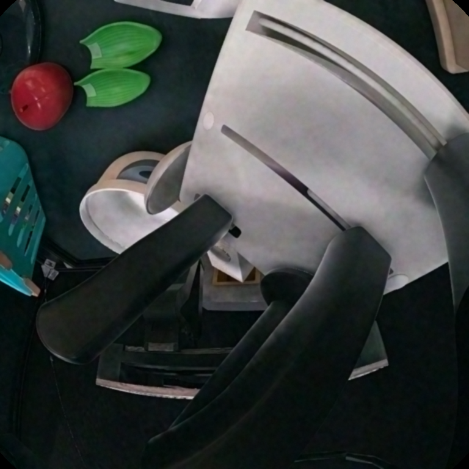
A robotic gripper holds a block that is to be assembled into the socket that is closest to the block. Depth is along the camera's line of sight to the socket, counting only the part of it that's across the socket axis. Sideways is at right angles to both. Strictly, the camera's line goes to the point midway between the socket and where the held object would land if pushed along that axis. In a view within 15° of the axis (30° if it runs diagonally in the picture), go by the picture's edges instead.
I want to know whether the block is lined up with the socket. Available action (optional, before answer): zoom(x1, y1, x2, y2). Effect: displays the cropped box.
zoom(190, 210, 290, 310)
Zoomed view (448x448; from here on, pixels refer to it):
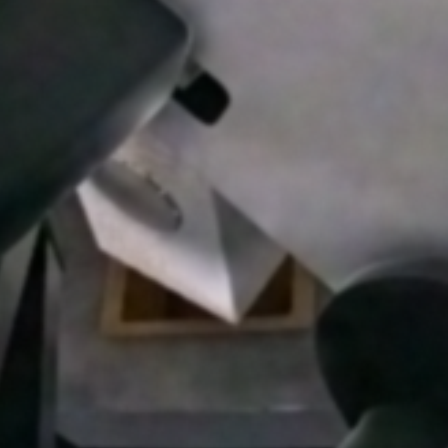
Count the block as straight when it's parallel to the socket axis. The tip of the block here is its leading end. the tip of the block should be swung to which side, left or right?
right
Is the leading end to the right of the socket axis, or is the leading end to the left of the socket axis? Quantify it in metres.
0.000 m
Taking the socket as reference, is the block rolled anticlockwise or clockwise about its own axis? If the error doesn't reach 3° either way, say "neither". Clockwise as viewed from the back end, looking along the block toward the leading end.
Clockwise
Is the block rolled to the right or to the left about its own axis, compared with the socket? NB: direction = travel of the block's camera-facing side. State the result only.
Left
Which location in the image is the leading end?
(195, 247)
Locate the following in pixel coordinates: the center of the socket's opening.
(208, 265)
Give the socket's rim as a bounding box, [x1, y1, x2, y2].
[119, 207, 297, 322]
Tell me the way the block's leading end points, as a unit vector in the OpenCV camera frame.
[0.12, 0.62, 0.78]
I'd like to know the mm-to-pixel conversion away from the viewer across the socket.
4.2
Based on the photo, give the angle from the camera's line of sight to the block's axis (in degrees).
31
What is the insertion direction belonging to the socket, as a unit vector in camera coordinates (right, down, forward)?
[0.32, 0.55, 0.77]
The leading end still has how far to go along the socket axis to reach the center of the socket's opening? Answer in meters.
0.009 m
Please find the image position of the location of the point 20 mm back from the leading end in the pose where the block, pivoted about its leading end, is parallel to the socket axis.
(159, 198)
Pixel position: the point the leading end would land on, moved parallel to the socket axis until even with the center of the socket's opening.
(209, 265)
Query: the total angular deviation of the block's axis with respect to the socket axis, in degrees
13
